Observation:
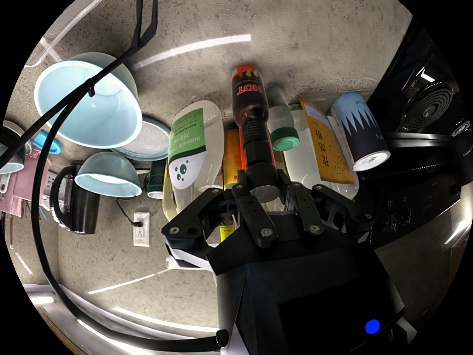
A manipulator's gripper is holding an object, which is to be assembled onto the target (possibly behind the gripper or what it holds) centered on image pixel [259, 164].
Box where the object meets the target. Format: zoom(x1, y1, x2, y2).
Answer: zoom(220, 120, 320, 220)
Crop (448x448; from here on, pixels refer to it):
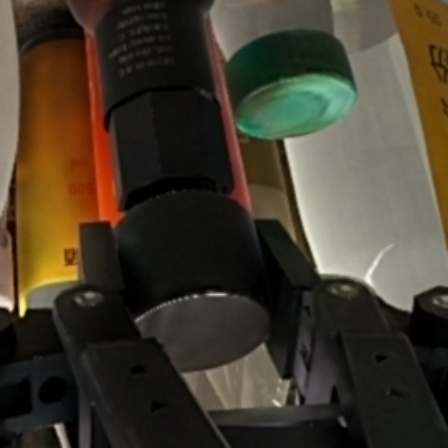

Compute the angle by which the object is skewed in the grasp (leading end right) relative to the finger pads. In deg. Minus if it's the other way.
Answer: -1

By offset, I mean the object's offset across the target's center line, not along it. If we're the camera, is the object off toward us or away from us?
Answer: toward us

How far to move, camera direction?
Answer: 3.8 mm away from the camera.

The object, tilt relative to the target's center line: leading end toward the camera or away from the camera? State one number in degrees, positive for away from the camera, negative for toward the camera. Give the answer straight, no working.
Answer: 18

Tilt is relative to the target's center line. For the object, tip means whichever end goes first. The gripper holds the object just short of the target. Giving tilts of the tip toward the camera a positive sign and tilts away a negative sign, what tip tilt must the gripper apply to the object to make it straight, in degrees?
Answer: +18°

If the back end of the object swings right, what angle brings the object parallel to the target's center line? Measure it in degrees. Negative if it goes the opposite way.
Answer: -2

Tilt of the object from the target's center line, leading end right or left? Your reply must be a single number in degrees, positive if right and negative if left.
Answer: -2

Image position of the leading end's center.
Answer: [180, 240]

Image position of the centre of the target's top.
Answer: [175, 199]

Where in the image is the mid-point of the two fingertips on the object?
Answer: [176, 256]

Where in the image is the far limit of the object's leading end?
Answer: [187, 283]

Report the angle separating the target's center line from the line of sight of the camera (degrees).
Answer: 67

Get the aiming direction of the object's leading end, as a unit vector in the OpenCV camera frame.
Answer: [-0.06, -0.79, 0.61]

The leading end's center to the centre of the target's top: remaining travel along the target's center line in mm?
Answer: 11.9 mm

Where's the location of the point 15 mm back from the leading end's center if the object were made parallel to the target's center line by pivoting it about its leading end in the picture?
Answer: [189, 304]

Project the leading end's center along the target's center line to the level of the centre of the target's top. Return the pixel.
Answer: [174, 192]
